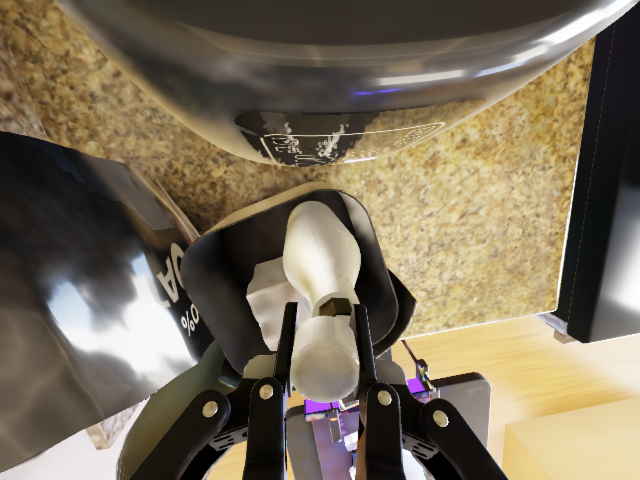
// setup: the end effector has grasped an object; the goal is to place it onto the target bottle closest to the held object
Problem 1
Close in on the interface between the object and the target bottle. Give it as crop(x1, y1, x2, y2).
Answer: crop(220, 270, 390, 440)
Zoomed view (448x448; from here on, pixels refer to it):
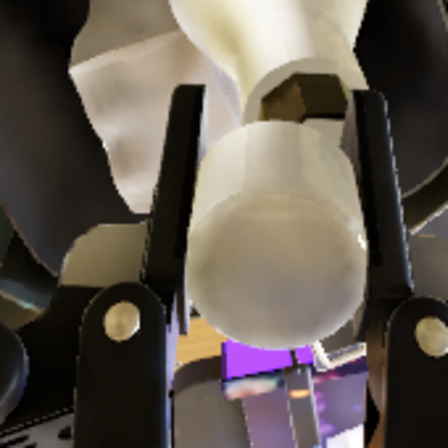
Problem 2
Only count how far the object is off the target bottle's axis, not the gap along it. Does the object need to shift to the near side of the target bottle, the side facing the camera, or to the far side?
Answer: far
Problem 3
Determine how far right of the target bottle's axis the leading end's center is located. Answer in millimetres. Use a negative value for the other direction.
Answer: -10.2
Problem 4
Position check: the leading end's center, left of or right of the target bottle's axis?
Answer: left
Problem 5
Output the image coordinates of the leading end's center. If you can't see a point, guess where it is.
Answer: [275, 196]
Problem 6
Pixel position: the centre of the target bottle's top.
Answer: [321, 164]
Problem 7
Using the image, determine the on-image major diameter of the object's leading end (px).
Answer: 166 px
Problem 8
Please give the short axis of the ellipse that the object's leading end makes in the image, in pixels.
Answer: 148 px
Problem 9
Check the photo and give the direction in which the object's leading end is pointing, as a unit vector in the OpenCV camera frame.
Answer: [0.02, -0.20, 0.98]
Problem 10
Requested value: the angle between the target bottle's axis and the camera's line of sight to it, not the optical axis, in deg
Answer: 37.2°
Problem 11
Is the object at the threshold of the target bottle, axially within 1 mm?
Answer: no
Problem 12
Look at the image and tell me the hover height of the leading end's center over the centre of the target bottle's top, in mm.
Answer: 13.3 mm
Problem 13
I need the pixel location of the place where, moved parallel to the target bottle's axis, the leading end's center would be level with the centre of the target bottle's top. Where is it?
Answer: [268, 153]
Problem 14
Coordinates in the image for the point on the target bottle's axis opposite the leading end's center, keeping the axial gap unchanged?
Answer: [334, 208]
